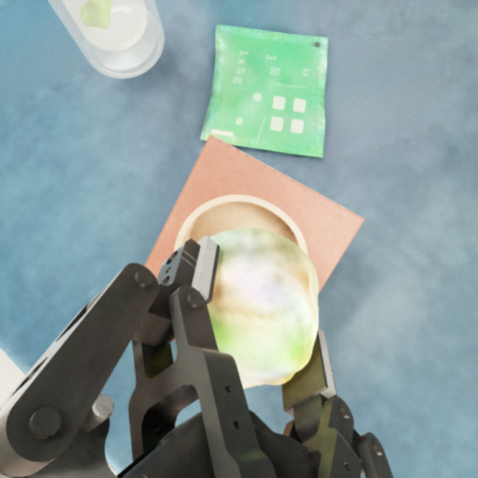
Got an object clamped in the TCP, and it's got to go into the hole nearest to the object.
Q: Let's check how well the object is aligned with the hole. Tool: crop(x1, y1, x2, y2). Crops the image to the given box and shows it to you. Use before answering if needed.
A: crop(110, 100, 390, 380)
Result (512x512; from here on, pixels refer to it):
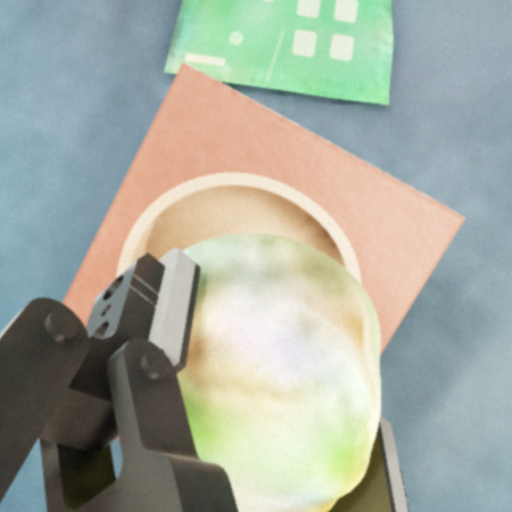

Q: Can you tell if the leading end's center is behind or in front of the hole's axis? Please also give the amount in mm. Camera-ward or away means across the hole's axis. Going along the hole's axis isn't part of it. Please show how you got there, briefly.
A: Leading end at (258, 324), hole at (237, 293)
Gap along the axis ≈ 22.2 mm
Pushed straight in, it lands at (260, 301)
Its miss has a component of 3.7 px away from the viewer
Scale that way ≈ 3.28 px/mm
Offset = 3.7 / 3.28 = 1.1 mm
Final answer: behind, 1.1 mm

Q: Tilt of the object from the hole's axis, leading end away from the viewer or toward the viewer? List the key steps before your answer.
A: If it were straight, the object would be seen about 18° from end-on
It's seen about 41° from end-on
Its tail end leans 41 - 18 = 23° away from the viewer, so its leading end points toward the viewer
Final answer: toward

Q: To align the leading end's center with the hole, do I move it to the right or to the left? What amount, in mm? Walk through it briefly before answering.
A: Leading end at (258, 324), hole at (237, 293)
Gap along the axis ≈ 22.2 mm
Pushed straight in, it lands at (260, 301)
Its miss has a component of 24.2 px to the right
Scale that way ≈ 3.4 px/mm
Offset = 24.2 / 3.4 = 7.1 mm
Final answer: left, 7.1 mm

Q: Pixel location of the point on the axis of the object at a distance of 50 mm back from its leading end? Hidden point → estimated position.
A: (241, 481)

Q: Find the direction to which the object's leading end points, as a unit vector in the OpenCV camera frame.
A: [0.09, -0.57, 0.82]

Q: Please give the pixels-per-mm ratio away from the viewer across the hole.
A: 3.3
